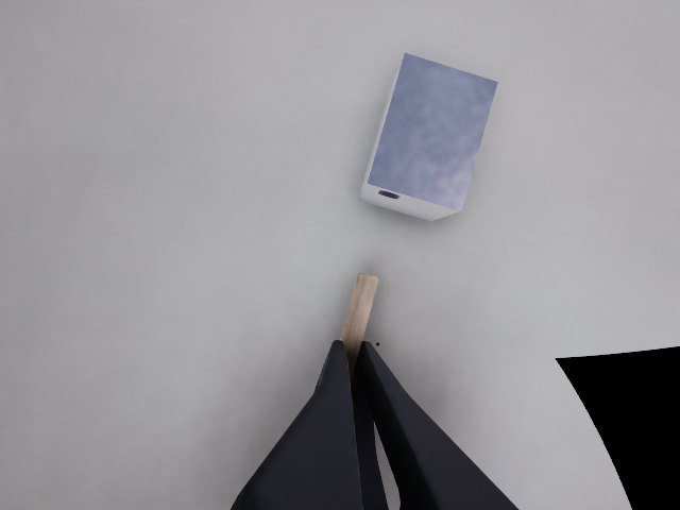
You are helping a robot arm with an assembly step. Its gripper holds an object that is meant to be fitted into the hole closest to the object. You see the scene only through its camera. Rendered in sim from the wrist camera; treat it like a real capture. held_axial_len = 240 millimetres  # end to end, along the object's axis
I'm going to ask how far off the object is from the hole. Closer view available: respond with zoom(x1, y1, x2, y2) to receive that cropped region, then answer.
zoom(310, 150, 510, 350)
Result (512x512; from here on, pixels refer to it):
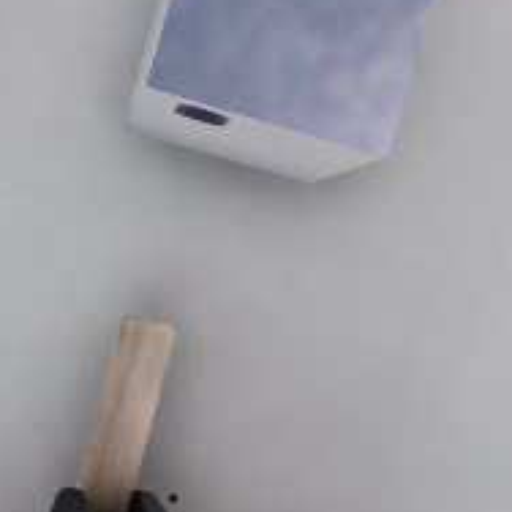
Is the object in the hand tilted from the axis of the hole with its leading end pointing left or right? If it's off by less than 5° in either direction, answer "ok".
ok
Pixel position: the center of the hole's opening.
[202, 115]
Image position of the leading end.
[150, 320]
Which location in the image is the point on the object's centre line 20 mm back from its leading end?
[113, 455]
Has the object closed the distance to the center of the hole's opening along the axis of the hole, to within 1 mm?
no
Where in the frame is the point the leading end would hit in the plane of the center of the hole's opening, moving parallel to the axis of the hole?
[209, 113]
